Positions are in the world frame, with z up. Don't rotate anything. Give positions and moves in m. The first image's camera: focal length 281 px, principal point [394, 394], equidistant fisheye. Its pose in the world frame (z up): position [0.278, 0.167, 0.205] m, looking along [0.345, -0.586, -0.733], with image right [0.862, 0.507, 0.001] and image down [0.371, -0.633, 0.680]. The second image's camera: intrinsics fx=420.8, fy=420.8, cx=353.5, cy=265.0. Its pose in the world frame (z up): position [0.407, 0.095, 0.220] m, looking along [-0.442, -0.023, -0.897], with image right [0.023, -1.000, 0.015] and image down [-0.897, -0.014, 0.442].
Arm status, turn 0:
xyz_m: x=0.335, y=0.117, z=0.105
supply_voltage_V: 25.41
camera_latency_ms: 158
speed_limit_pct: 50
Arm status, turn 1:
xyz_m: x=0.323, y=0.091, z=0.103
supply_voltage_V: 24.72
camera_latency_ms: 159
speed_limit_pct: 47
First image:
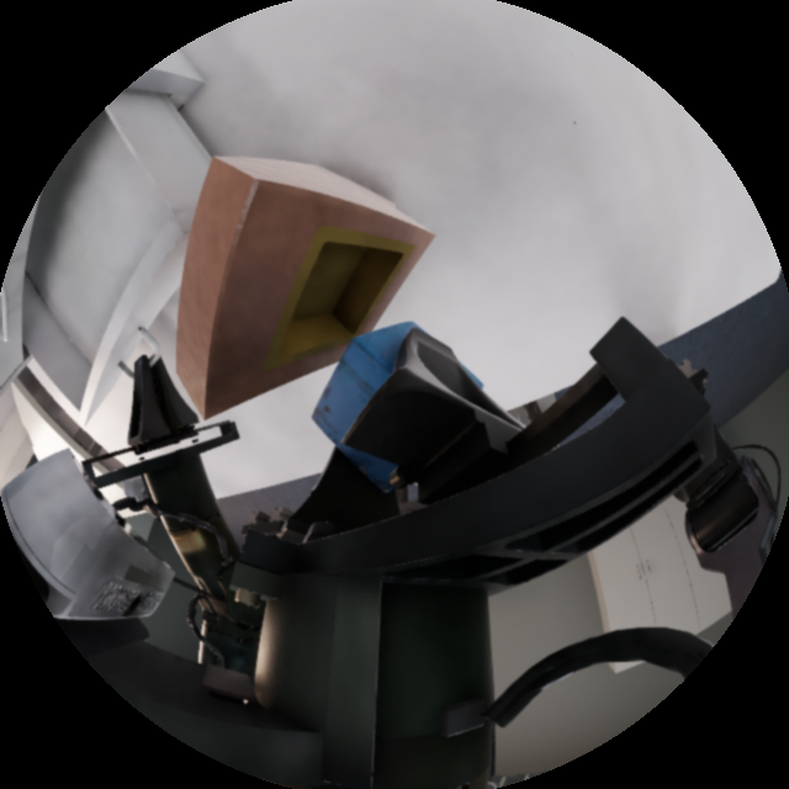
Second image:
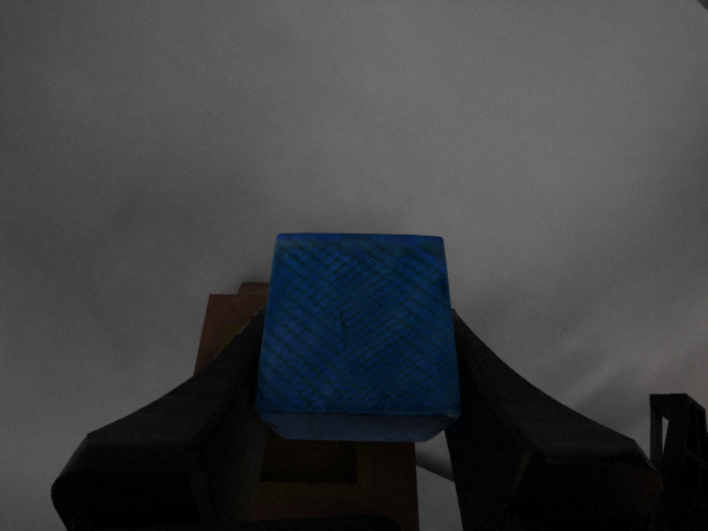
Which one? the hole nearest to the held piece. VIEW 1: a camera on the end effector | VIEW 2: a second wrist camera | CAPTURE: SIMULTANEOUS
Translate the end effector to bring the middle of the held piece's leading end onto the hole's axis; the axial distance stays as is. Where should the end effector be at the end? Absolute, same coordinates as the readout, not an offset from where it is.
x=0.317, y=0.116, z=0.111
